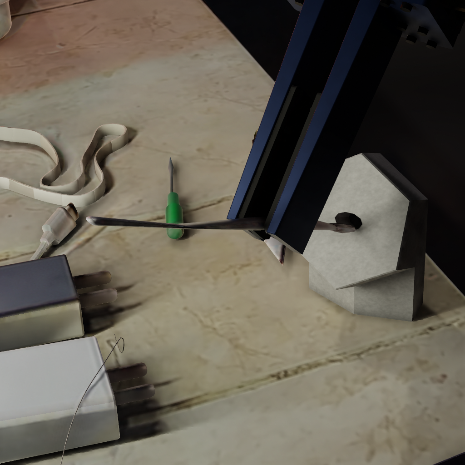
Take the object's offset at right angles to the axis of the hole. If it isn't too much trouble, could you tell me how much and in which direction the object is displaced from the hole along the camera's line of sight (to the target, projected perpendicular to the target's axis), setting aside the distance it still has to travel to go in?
0.8 mm toward the camera

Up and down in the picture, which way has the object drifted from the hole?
Down

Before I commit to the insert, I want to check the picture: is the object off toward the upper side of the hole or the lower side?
It's off toward the lower side in the picture.

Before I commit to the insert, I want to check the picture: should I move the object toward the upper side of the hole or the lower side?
Move it toward the upper side in the picture.

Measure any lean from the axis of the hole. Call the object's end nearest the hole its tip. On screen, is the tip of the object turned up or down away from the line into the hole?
down
